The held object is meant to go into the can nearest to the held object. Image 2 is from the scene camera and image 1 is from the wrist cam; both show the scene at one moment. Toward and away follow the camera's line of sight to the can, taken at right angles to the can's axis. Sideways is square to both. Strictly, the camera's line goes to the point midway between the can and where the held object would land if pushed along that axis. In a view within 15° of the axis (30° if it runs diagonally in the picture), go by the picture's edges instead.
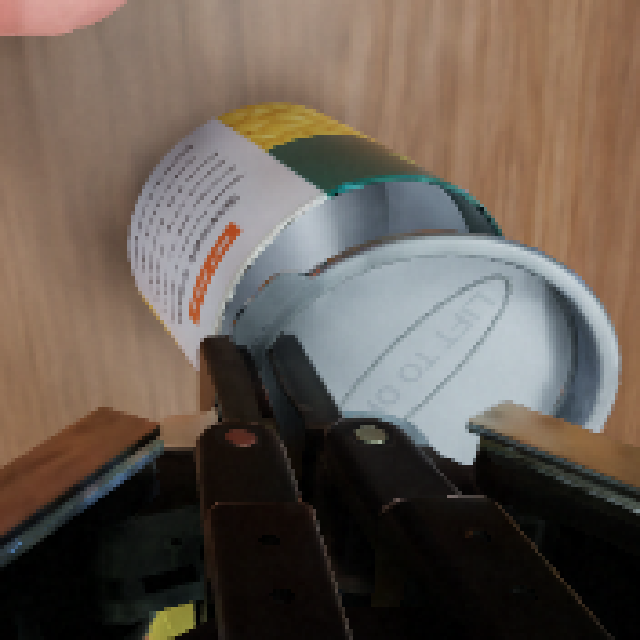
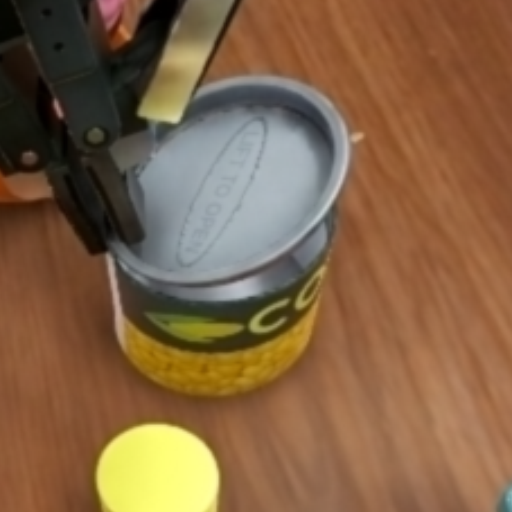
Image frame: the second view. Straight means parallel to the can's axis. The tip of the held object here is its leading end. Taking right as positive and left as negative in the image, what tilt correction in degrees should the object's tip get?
-17°
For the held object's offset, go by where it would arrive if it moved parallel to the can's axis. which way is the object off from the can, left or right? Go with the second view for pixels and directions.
right
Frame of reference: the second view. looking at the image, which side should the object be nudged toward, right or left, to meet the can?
left
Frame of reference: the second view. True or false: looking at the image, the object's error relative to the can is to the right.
True
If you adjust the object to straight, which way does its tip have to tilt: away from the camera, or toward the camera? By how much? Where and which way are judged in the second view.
Toward the camera, 6 degrees
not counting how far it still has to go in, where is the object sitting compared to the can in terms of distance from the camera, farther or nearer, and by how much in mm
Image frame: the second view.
nearer, 2.6 mm
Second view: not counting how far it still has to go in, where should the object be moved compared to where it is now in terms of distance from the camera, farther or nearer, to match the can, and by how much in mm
farther, 2.6 mm
